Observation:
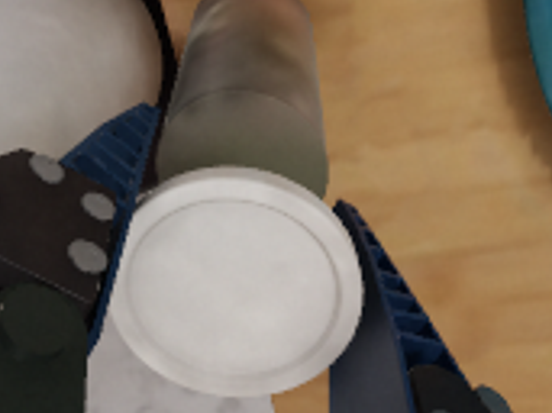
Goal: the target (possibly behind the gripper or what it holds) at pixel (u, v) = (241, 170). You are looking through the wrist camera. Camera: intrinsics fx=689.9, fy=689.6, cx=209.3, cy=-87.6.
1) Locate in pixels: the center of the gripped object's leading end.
(233, 272)
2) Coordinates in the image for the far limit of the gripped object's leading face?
(224, 373)
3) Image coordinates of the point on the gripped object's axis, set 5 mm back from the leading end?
(231, 295)
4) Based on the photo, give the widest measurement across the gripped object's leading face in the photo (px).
248 px
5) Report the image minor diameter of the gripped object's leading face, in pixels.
208 px
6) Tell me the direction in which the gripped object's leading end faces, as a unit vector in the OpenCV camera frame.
[0.09, -0.22, 0.97]
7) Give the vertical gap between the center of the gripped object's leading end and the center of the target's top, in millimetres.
35.0 mm
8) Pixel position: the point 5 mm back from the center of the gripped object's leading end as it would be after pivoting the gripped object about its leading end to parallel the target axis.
(231, 295)
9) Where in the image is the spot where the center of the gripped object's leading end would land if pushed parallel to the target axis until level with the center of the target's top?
(243, 156)
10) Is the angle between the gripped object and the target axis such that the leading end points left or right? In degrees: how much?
left, 0.7°
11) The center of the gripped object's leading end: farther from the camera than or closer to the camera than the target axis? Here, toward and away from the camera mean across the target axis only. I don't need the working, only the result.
closer
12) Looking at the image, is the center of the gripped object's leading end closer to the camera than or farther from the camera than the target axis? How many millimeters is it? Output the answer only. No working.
closer, 3.6 mm
